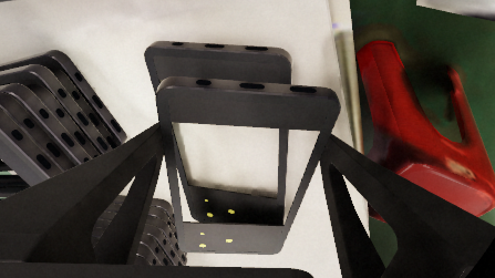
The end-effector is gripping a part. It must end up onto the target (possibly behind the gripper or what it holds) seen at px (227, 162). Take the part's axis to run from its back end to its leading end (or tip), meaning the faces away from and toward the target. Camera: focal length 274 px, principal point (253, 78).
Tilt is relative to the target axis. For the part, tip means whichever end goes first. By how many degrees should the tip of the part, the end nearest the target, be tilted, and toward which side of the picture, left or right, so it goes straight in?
12° to the right
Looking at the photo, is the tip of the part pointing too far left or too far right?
It's pointing too far left.
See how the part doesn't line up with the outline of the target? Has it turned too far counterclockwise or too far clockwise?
clockwise
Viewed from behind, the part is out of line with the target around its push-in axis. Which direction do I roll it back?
Counterclockwise
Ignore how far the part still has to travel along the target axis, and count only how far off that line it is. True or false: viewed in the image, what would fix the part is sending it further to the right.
False
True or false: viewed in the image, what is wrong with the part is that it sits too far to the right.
True
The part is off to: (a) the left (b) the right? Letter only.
b
